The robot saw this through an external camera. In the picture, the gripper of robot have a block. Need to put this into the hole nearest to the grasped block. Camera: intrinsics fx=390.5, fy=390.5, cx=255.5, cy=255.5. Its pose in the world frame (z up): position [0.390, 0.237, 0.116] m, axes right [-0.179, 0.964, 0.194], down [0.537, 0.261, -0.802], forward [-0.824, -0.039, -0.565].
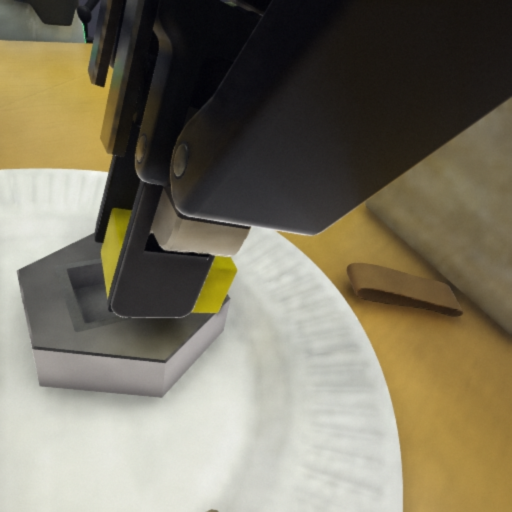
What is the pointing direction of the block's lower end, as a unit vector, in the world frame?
[0.11, -0.18, -0.98]
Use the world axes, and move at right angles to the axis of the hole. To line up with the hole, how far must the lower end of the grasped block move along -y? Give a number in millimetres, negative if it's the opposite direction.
15.9
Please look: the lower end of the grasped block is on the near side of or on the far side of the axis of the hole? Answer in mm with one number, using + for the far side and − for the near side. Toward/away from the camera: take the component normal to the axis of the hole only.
-17.4
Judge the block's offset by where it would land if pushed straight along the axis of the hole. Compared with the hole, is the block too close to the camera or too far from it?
Too close
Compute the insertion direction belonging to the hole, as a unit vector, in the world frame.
[0.00, 0.00, -1.00]
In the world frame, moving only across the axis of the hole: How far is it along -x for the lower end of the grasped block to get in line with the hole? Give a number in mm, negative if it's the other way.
12.3
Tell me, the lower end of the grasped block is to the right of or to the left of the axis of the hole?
right
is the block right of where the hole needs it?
yes
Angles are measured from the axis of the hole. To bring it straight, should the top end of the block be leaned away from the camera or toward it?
Lean it 2 degrees toward the camera.
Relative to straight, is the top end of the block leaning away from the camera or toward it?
It leans 2 degrees away from the camera.
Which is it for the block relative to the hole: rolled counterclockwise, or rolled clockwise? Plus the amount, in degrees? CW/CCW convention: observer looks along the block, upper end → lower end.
9° clockwise
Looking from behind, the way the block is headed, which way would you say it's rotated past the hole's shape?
Clockwise.
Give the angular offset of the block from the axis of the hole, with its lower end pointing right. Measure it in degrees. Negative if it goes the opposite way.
-12
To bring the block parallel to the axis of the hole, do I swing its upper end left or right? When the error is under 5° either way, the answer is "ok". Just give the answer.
left
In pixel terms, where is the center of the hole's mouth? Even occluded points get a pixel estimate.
[127, 283]
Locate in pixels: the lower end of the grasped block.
[158, 283]
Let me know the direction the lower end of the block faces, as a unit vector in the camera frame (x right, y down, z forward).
[-0.38, 0.80, 0.47]
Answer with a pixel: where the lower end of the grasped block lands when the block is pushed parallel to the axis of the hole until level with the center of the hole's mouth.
[156, 318]
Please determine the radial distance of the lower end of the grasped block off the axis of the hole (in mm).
20.1
